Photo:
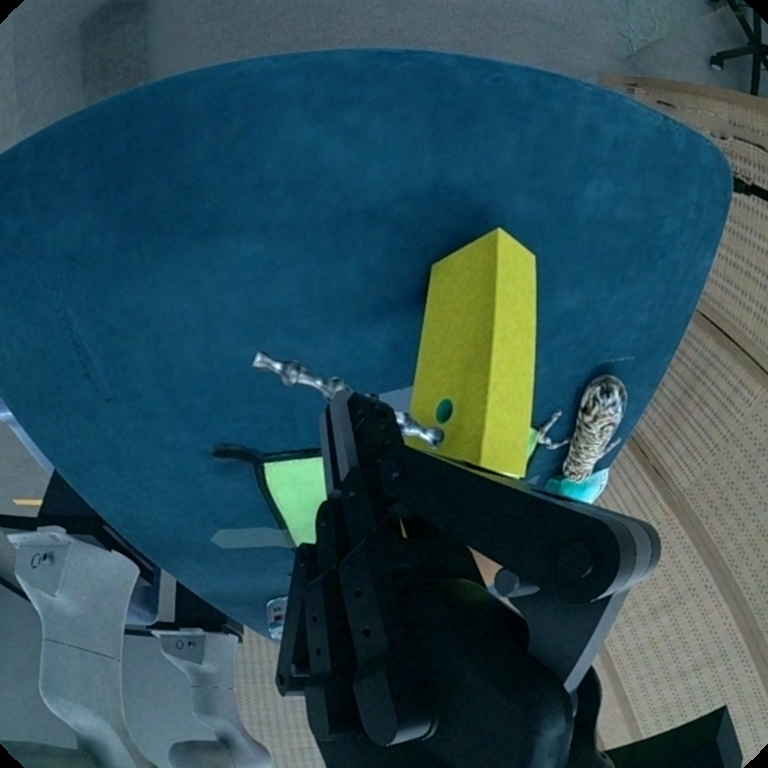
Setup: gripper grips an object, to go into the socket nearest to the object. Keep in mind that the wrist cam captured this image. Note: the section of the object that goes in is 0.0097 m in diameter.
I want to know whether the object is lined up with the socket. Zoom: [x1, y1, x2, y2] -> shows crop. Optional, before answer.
[350, 370, 500, 520]
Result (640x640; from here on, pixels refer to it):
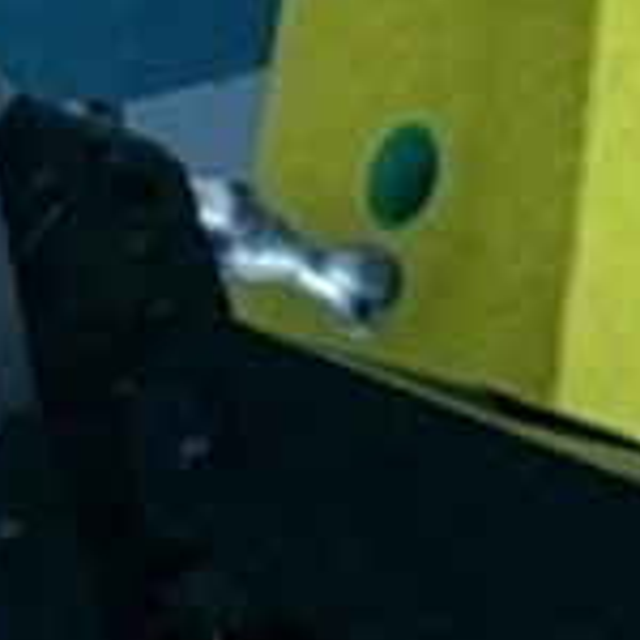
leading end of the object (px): (374, 292)
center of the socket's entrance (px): (402, 176)
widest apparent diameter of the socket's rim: 98 px
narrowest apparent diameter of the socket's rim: 61 px
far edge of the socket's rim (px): (373, 169)
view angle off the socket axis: 50.8°
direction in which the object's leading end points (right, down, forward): [0.83, 0.39, 0.40]
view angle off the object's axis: 55.3°
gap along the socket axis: 7.2 mm
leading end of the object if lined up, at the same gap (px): (353, 160)
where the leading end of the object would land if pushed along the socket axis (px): (425, 306)

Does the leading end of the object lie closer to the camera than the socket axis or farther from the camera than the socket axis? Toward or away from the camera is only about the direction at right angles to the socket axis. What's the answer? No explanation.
closer

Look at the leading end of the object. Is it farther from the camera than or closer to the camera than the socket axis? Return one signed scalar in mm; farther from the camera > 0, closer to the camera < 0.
-9.8

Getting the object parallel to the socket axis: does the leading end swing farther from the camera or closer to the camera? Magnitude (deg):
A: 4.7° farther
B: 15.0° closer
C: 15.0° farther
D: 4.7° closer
A

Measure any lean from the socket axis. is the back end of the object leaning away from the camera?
yes

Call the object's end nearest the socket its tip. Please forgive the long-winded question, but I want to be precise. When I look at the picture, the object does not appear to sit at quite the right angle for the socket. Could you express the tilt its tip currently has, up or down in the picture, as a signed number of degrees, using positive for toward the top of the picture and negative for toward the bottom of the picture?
-6.3°

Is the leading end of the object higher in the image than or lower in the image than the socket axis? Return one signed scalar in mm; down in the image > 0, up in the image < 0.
12.7

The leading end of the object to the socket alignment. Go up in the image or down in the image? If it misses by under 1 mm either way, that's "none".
up
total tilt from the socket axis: 7.9°
